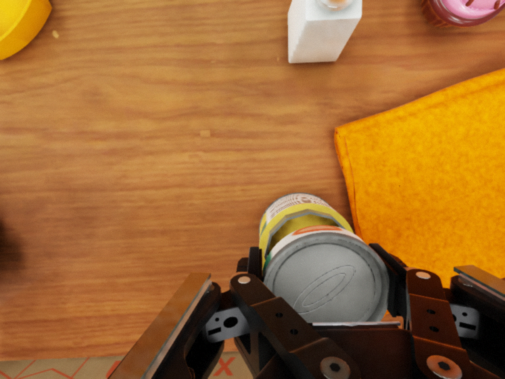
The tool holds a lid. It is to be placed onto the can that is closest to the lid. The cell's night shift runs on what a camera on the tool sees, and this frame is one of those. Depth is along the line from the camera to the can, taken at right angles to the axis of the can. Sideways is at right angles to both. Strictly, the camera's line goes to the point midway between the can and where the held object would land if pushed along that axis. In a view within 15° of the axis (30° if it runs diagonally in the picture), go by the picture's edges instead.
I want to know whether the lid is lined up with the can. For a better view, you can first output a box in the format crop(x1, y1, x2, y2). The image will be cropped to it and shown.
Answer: crop(220, 180, 410, 370)
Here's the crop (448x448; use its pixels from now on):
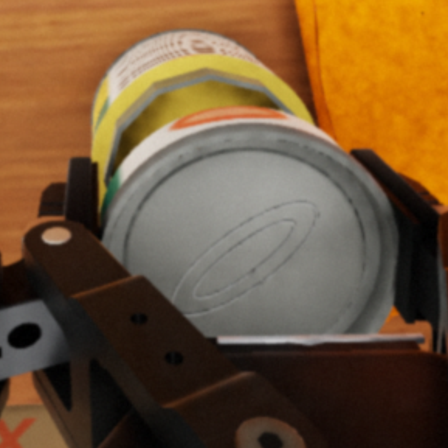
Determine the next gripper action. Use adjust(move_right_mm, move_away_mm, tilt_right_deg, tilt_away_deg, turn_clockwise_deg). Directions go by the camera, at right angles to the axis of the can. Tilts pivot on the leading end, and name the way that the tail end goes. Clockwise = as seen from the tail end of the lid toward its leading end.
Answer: adjust(0.5, -5.1, 2, -4, 0)
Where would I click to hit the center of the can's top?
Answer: (211, 179)
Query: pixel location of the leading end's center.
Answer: (234, 235)
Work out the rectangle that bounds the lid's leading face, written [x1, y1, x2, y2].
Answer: [97, 106, 371, 352]
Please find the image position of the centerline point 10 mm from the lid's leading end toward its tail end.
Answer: (243, 260)
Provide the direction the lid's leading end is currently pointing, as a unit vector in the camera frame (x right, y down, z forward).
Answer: [0.03, -0.22, 0.97]
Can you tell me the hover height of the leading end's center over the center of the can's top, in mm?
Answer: 21.2
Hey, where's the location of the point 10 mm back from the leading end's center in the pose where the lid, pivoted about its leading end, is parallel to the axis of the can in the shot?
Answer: (243, 257)
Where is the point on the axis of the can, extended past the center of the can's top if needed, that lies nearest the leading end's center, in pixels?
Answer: (227, 215)
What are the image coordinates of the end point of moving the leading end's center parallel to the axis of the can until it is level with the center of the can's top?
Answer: (217, 197)
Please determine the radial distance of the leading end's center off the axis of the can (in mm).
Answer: 5.2
